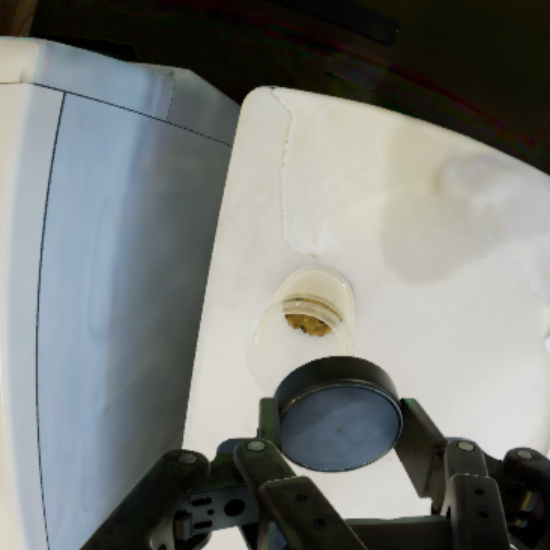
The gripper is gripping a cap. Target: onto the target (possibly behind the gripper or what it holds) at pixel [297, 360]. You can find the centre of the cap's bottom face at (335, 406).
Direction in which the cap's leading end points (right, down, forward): [0.01, -0.65, 0.76]
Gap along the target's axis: 13 mm
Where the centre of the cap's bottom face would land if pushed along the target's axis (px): (336, 393)
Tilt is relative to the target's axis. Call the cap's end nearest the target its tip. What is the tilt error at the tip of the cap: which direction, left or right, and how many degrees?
Left, 14°
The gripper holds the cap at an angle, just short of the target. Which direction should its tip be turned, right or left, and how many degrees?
Right, 14 degrees
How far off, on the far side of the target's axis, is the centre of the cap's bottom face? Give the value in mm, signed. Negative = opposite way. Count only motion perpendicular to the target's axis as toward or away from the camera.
+10
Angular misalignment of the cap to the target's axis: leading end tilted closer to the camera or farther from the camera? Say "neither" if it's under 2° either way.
Closer
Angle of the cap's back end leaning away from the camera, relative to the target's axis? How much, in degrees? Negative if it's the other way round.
+15
